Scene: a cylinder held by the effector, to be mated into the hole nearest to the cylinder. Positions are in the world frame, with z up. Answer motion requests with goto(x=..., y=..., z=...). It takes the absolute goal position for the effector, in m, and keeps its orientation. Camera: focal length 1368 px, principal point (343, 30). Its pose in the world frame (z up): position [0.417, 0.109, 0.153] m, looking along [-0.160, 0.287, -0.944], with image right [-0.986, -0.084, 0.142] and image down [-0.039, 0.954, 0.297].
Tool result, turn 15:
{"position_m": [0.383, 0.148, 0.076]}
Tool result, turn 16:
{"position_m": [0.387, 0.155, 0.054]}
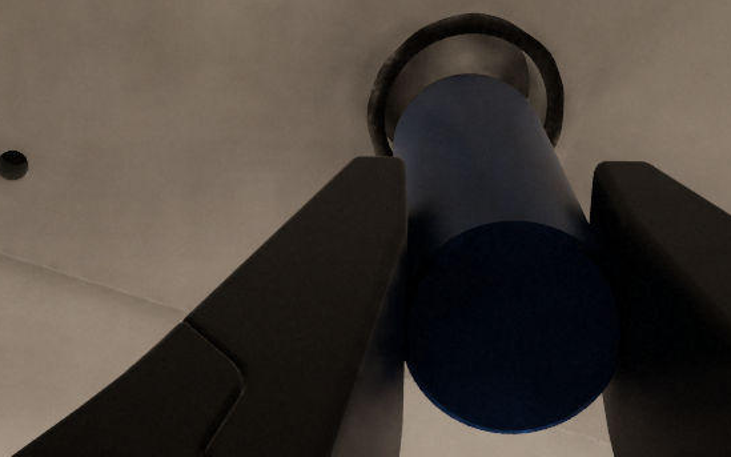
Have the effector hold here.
goto(x=0.387, y=0.155, z=0.054)
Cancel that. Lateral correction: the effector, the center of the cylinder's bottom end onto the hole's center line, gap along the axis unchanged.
goto(x=0.386, y=0.154, z=0.054)
